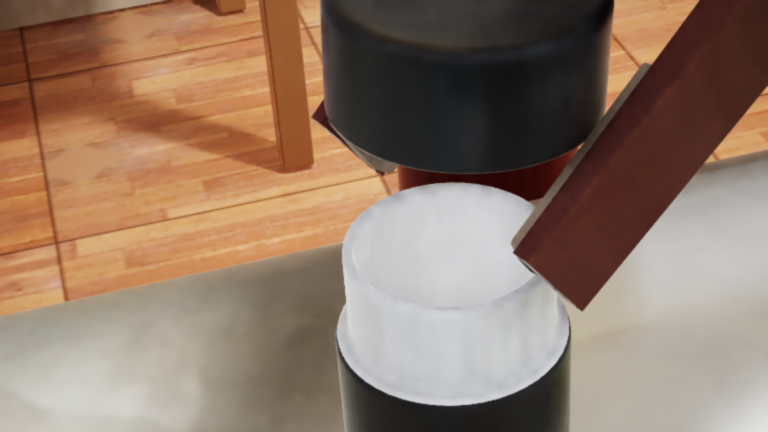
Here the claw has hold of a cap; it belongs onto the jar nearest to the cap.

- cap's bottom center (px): (464, 99)
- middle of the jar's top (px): (449, 242)
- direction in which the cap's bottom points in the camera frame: [0.01, 0.83, 0.56]
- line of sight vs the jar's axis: 53°
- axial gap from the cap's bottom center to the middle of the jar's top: 34 mm
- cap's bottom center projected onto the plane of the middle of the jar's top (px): (469, 251)
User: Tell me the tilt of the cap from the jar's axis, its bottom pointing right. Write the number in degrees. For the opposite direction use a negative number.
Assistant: -3
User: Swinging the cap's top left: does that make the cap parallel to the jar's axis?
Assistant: yes
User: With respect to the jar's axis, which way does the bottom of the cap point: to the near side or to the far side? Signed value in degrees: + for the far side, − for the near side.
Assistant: -2
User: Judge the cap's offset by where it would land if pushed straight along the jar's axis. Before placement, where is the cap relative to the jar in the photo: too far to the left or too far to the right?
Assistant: It's too far to the right.
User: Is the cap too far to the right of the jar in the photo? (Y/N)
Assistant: Y
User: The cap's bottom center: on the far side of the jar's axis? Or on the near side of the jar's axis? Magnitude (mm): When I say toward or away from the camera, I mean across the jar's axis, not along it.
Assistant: 3 mm to the near side
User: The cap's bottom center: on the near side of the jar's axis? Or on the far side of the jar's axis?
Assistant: near side
